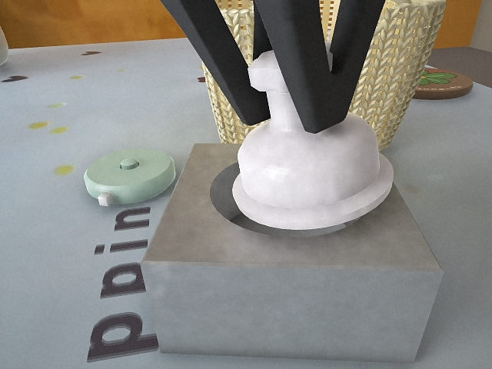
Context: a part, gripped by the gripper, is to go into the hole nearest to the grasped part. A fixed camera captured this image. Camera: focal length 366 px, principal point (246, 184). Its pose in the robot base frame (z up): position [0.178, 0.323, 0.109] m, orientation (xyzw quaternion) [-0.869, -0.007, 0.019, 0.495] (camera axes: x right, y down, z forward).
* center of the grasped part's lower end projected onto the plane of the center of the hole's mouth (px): (309, 197)
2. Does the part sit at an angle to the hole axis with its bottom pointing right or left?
right
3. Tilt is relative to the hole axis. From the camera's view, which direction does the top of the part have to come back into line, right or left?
Right
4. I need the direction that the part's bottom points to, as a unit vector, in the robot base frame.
[0.18, -0.03, -0.98]
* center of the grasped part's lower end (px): (310, 182)
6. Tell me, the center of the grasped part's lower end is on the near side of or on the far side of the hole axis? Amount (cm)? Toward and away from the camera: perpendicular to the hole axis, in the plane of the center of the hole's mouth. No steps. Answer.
near side, 0.58 cm
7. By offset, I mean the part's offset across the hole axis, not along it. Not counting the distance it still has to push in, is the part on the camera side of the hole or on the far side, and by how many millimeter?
On the camera side, 5.8 mm.
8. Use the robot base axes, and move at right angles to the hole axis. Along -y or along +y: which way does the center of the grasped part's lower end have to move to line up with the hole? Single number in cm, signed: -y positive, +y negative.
-0.66
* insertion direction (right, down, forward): [0.03, 0.86, 0.51]
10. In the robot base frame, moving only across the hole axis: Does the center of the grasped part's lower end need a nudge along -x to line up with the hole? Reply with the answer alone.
yes
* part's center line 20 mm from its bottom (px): (302, 128)
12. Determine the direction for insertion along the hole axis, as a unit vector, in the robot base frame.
[0.00, 0.00, -1.00]
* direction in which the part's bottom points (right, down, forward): [0.21, 0.86, 0.47]
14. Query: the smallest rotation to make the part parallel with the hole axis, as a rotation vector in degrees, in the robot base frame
[1, 10, 0]
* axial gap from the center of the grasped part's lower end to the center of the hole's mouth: 0.58 cm
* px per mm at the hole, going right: 2.8
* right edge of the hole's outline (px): (369, 191)
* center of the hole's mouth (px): (288, 187)
